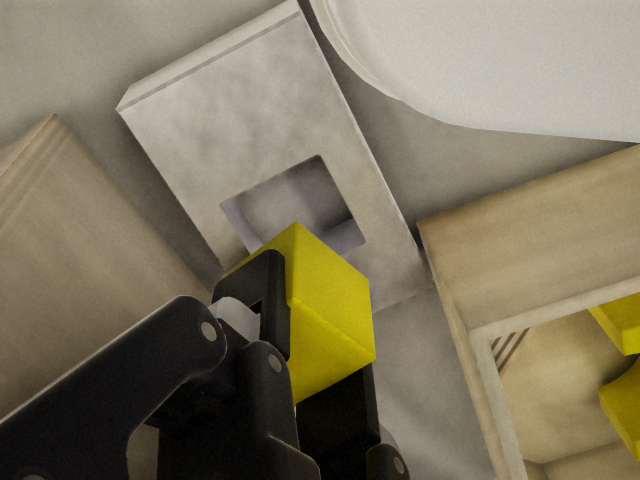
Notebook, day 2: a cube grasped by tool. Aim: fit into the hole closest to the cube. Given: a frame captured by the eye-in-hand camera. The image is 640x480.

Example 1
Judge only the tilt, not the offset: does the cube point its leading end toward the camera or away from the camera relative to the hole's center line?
toward

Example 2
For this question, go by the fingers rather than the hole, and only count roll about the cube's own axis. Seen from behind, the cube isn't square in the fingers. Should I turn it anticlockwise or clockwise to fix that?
clockwise

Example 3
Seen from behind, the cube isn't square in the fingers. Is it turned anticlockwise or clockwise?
anticlockwise

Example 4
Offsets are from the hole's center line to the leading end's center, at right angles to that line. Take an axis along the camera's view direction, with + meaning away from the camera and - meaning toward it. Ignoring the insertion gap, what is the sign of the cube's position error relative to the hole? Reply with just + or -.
+

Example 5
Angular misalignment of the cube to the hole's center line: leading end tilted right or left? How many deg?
right, 5°

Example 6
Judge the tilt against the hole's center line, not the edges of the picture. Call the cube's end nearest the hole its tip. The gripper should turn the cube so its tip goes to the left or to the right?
So the tip goes to the left.

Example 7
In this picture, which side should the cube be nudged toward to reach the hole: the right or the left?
It should be nudged toward the right.

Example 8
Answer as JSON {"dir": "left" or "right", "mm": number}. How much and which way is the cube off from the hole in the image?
{"dir": "left", "mm": 1.3}

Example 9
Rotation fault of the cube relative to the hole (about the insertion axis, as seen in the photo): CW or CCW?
CCW

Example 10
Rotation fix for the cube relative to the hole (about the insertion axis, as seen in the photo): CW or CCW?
CW
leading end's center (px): (295, 277)
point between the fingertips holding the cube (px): (292, 310)
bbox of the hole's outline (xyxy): [217, 153, 367, 287]
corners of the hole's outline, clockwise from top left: (217, 203), (319, 153), (367, 242), (271, 287)
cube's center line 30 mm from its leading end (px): (293, 358)
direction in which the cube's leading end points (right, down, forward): [-0.01, -0.64, 0.77]
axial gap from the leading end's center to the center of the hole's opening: 7.4 mm
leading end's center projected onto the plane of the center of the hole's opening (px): (293, 264)
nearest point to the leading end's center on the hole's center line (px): (295, 235)
